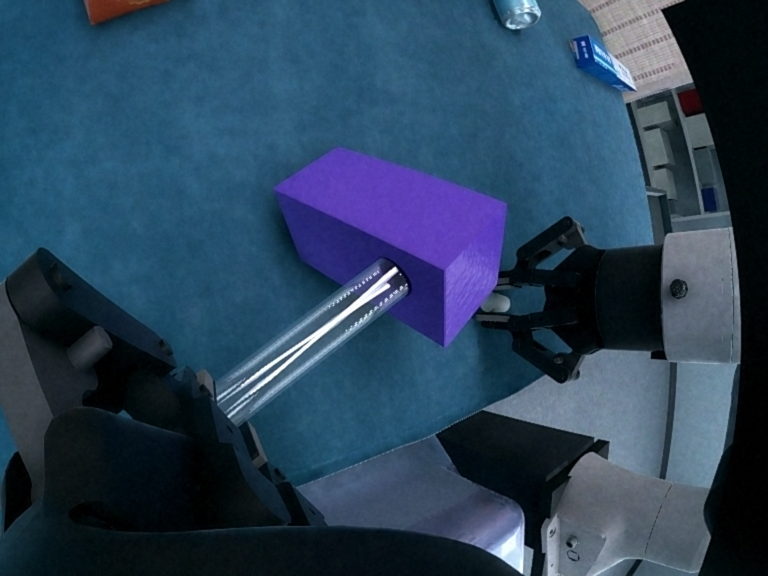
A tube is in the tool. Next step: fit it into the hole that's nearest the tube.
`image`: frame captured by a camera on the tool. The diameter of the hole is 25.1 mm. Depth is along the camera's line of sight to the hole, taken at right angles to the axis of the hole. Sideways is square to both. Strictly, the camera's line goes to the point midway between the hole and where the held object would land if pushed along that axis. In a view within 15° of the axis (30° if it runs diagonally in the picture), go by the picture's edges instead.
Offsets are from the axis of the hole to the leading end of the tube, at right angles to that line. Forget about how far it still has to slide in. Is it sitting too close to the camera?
Yes
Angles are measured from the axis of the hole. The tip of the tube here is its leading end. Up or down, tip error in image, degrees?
Down 5.9°
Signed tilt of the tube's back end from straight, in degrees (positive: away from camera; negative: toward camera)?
+5.2°
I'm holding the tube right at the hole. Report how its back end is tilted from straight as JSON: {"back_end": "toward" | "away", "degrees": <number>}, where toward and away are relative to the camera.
{"back_end": "away", "degrees": 5.2}
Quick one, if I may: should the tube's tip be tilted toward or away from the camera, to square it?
Away
